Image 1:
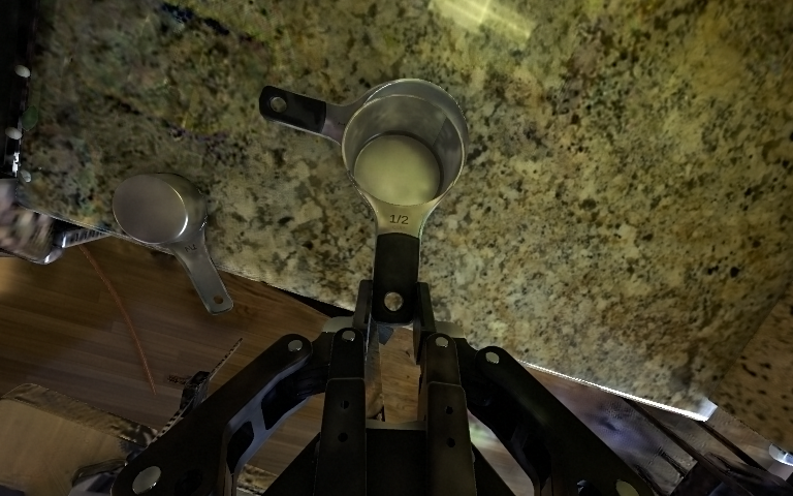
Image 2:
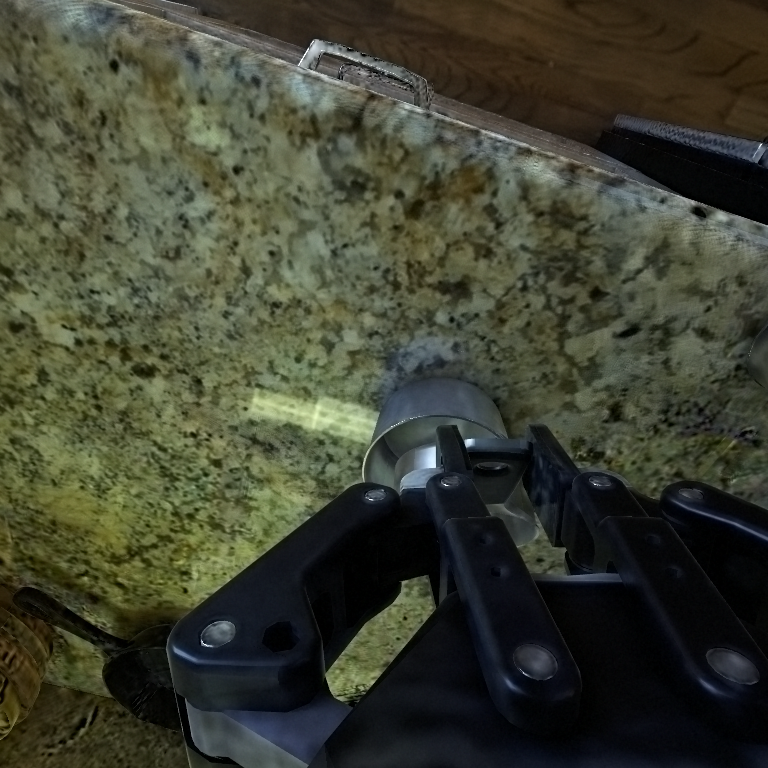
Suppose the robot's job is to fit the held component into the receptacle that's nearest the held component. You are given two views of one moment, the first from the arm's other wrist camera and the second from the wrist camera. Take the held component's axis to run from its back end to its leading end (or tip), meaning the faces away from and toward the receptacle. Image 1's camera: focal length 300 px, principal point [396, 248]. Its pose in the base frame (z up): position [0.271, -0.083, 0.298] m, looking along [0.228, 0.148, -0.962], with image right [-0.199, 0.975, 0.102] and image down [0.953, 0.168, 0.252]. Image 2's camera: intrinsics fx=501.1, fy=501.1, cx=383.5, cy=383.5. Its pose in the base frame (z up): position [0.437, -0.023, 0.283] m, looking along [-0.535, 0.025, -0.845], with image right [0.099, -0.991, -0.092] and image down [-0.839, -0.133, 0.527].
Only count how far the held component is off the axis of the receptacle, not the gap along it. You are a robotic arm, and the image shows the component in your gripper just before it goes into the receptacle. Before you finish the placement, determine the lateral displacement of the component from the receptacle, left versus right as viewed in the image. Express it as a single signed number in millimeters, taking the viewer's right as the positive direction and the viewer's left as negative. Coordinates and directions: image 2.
+10.3 mm

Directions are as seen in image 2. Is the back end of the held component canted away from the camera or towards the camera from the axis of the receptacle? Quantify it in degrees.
away, 25 deg

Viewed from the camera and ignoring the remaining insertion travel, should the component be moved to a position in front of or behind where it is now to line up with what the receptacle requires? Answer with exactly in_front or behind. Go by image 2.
behind

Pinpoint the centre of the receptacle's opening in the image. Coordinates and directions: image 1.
[410, 144]

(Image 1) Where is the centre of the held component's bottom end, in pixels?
[398, 174]

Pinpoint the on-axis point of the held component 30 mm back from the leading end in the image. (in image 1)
[403, 152]

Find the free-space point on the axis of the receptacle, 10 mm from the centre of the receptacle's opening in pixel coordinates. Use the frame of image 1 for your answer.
[412, 143]

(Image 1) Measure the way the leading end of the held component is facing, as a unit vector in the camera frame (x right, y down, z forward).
[-0.10, 0.19, 0.98]

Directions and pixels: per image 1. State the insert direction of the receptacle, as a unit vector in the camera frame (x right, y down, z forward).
[-0.10, -0.25, 0.96]

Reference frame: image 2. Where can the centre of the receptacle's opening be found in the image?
[439, 478]

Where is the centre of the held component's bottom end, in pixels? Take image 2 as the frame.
[458, 466]

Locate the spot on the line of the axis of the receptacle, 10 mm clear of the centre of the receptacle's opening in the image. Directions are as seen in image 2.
[439, 491]

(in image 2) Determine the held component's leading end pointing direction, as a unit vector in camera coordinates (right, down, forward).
[0.05, -0.84, 0.54]

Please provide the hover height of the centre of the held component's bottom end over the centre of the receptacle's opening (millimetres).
13.6 mm

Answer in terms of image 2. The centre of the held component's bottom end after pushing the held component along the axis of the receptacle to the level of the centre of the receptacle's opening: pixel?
[457, 449]

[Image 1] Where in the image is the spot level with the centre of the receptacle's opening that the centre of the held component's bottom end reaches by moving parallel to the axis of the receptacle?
[396, 174]

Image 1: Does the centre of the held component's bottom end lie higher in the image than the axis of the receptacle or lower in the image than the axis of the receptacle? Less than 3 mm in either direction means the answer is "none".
lower
